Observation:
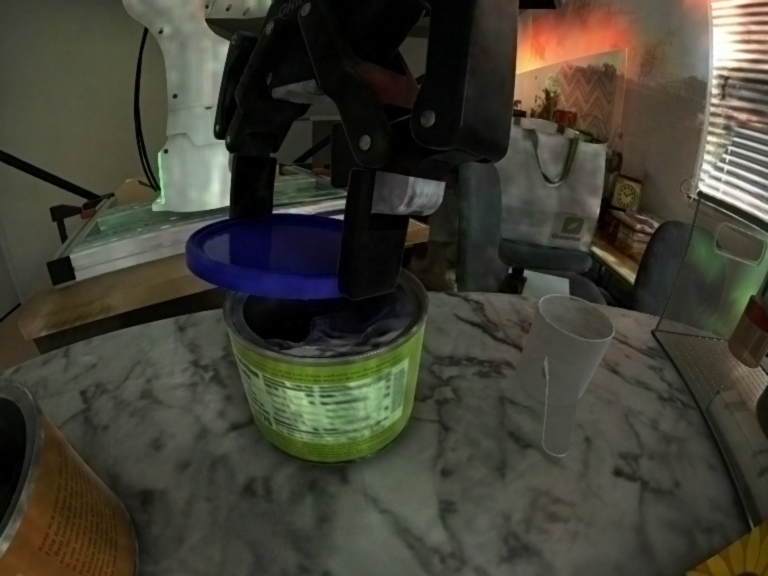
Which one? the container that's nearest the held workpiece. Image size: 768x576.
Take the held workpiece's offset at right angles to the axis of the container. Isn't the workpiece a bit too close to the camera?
No

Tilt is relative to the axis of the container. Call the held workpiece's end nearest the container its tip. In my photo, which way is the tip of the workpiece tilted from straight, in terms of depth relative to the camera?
Toward the camera

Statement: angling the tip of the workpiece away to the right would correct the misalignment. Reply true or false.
true

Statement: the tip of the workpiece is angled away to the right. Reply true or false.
false

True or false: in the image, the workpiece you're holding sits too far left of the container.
True

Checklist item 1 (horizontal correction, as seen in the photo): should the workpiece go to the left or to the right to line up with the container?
Right
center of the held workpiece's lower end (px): (293, 253)
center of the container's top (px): (325, 291)
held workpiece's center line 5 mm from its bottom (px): (294, 241)
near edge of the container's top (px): (336, 360)
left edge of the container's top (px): (223, 298)
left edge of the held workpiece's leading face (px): (191, 249)
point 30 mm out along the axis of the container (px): (323, 220)
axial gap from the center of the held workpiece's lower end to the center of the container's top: 13.8 mm
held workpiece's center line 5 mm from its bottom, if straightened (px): (293, 242)
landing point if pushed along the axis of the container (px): (296, 283)
